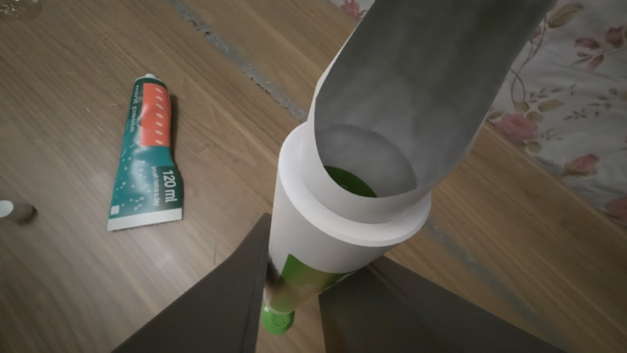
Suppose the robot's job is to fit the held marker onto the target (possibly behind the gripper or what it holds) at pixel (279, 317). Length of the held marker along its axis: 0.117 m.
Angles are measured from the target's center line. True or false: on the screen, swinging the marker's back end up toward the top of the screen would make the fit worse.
True

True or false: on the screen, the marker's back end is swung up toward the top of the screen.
True

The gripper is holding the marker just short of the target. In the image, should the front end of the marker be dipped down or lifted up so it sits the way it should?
up

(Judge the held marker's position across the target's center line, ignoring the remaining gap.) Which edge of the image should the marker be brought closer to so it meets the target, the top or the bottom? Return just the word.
bottom

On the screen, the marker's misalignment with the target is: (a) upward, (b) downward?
(a) upward

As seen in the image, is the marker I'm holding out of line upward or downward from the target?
upward
